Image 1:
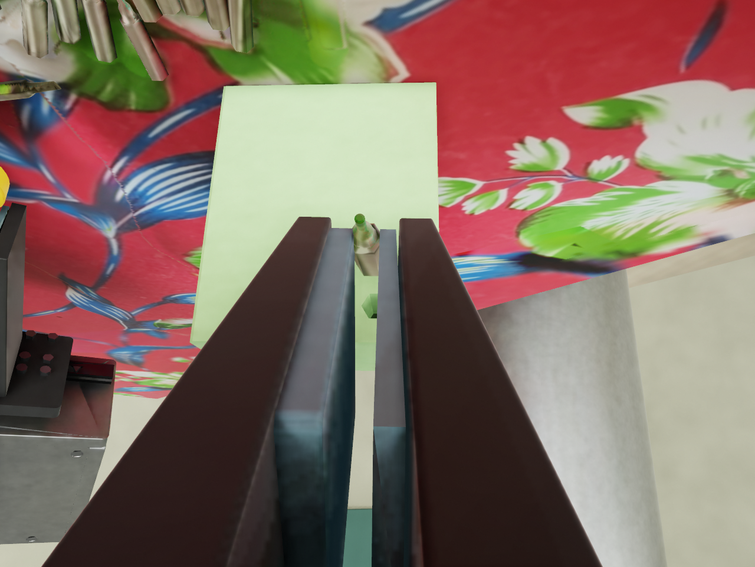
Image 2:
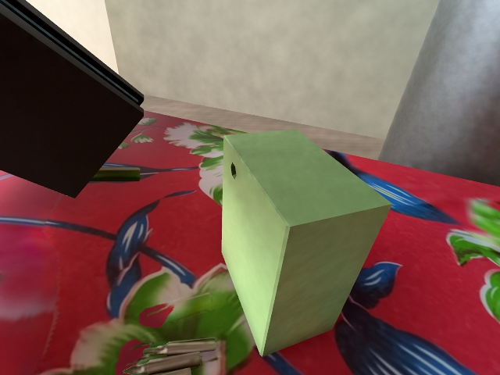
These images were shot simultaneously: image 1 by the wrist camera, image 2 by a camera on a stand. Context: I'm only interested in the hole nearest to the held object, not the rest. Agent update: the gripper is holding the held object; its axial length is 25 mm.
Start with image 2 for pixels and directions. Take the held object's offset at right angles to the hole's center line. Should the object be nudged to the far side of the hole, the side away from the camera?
Yes
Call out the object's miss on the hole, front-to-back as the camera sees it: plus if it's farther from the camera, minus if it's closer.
-1 mm
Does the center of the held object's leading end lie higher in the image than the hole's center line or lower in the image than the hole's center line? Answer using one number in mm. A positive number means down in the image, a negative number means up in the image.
-3
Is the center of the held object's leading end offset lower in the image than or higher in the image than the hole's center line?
higher
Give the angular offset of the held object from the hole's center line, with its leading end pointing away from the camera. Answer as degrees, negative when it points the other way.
+4
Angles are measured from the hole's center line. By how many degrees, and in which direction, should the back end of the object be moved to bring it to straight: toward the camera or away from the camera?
4°, away from the camera
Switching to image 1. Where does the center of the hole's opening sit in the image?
(376, 305)
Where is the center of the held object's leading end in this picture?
(371, 264)
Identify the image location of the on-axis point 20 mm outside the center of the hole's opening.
(370, 272)
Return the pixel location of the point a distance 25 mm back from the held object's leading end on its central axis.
(359, 217)
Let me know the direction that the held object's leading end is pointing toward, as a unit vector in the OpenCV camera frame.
[0.04, 0.17, 0.98]
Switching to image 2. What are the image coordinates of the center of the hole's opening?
(233, 170)
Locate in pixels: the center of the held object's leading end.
(140, 174)
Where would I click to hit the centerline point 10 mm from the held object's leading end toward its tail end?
(103, 174)
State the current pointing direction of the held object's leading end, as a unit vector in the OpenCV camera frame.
[0.91, -0.01, 0.41]
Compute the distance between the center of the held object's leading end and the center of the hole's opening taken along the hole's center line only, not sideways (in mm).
30 mm
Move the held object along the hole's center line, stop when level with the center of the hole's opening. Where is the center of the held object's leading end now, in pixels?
(233, 163)
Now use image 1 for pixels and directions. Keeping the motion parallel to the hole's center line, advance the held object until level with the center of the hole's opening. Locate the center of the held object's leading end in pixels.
(380, 318)
